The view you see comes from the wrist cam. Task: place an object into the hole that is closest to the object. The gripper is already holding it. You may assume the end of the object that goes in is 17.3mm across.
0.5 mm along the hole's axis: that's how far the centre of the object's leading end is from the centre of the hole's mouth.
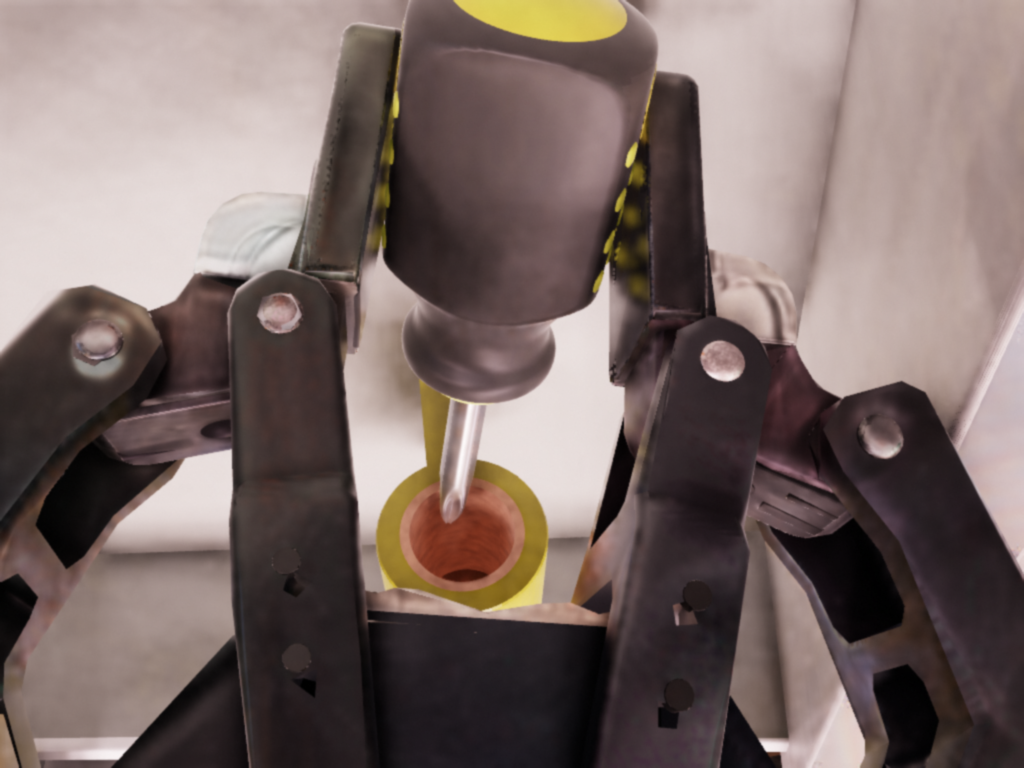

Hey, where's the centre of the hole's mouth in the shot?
(462, 532)
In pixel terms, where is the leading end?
(448, 520)
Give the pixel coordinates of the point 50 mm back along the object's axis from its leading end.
(484, 314)
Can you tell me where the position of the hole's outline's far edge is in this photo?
(459, 485)
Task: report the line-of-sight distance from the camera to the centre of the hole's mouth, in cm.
19.0 cm
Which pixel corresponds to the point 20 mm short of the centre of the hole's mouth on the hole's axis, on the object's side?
(459, 480)
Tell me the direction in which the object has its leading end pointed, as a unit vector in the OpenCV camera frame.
[-0.15, 0.72, 0.67]
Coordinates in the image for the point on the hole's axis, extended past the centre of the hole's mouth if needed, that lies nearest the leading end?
(462, 531)
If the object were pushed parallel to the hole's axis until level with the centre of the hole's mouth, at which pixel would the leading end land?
(448, 522)
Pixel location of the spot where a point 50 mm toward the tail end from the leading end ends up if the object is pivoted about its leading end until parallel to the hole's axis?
(436, 366)
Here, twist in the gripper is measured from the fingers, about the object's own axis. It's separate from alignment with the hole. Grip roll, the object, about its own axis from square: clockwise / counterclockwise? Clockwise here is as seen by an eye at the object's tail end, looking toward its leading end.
counterclockwise
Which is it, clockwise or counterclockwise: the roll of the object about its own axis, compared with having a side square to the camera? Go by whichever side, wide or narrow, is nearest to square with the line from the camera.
counterclockwise
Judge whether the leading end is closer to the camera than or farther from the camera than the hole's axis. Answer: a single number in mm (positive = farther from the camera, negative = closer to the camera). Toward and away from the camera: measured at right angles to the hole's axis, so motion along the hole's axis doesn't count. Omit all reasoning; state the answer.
+2
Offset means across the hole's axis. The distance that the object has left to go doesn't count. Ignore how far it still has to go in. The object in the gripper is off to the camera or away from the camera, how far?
Away from the camera, 2 mm.
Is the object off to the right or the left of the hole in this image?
The left
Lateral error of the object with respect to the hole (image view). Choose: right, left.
Left
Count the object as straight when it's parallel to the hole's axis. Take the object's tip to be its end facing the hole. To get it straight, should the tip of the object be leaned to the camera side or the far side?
Lean it 12.2° to the far side.
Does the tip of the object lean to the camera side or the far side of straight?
It leans to the camera side, by 12.2°.
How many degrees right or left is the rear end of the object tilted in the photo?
8.8° right.
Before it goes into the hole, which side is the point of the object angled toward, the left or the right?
It's angled toward the left.
